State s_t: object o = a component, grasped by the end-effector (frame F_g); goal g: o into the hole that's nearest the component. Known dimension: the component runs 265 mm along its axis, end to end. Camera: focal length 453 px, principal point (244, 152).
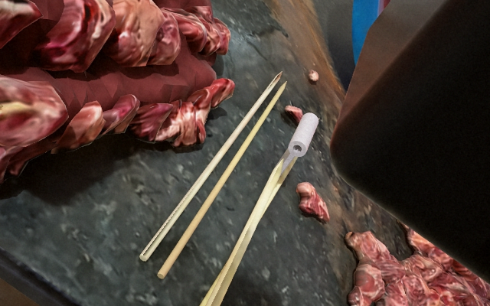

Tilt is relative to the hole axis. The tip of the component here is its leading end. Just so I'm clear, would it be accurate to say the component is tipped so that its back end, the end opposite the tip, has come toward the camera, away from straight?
Yes
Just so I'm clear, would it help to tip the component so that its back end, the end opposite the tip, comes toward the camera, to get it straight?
No
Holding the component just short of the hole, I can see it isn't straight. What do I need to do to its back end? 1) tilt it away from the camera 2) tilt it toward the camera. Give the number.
1
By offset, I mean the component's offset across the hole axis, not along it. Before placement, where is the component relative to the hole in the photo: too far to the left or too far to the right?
It's too far to the left.
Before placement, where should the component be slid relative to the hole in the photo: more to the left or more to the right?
It should be slid more to the right.
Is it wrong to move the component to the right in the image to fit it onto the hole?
No
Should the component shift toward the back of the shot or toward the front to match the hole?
Toward the back
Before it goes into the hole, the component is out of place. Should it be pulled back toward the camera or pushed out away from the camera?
Pushed out
